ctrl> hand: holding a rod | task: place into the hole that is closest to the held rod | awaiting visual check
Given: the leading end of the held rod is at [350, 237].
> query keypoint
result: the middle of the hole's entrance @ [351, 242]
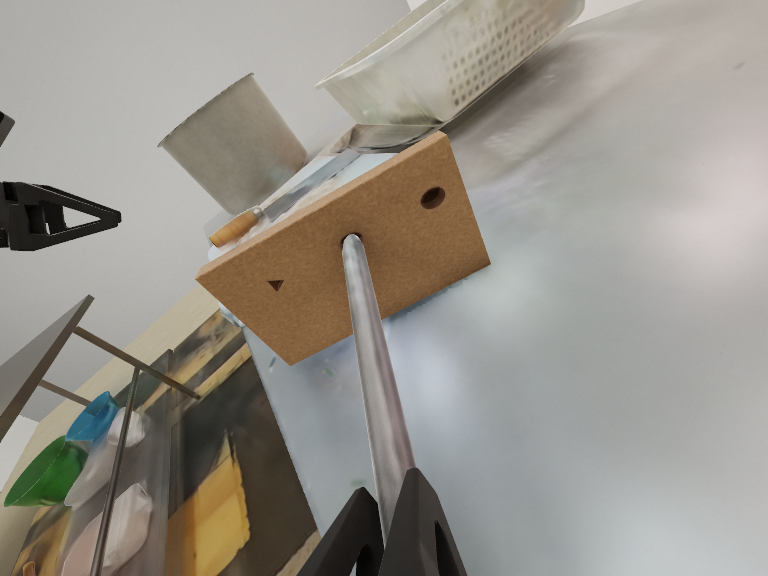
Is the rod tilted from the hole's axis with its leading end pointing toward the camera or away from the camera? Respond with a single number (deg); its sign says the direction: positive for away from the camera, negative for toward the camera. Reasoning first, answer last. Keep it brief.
If it were straight, the rod would be seen about 26° from end-on
It's seen about 36° from end-on
Its tail end leans 36 - 26 = 10° away from the camera, so its leading end points toward the camera
So: -10
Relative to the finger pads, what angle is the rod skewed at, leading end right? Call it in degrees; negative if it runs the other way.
0
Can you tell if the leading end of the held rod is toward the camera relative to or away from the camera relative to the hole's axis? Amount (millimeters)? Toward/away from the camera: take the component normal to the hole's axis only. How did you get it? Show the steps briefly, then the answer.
Leading end at [350, 237], hole at [351, 242]
Gap along the axis ≈ 12.1 mm
Pushed straight in, it lands at [348, 229]
Its miss has a component of 13.8 px toward the camera
Scale that way ≈ 1.32 px/mm
Offset = 13.8 / 1.32 = 10.5 mm
So: Toward, 10.5 mm
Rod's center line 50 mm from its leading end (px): [361, 290]
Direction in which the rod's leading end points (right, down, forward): [-0.19, -0.69, 0.69]
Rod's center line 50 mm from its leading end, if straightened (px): [359, 278]
